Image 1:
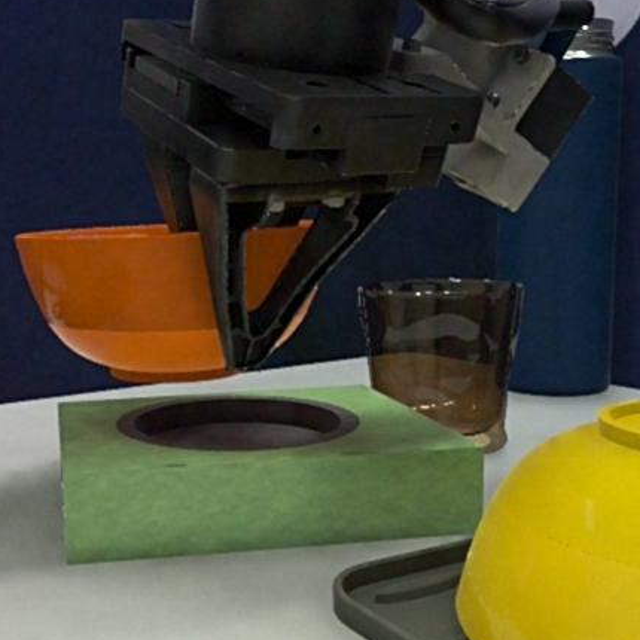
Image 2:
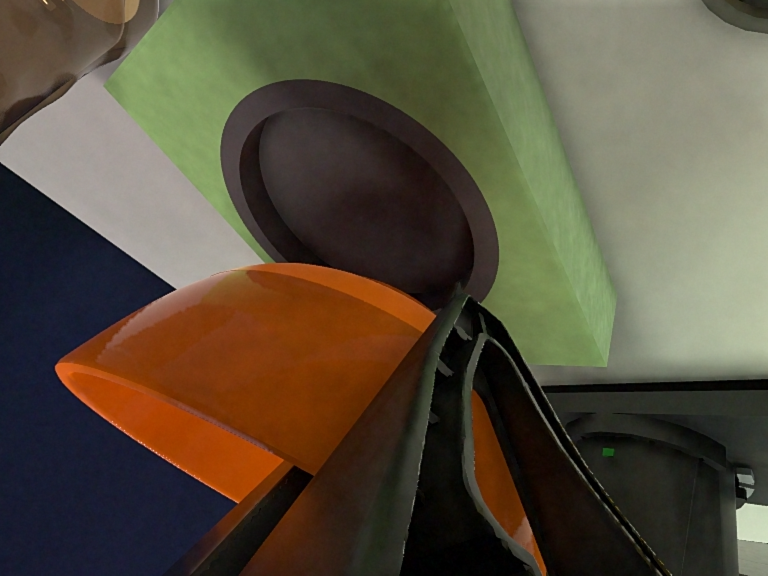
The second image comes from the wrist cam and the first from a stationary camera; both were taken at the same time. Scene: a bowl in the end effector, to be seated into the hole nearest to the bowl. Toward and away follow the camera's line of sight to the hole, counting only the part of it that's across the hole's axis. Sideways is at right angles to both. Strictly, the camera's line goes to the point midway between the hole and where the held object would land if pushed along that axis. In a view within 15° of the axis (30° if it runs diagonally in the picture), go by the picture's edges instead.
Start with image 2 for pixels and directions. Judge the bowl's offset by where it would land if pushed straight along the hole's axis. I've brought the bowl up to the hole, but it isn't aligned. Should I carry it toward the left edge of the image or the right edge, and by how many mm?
The left edge, 24.9 mm

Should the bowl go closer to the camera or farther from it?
Closer
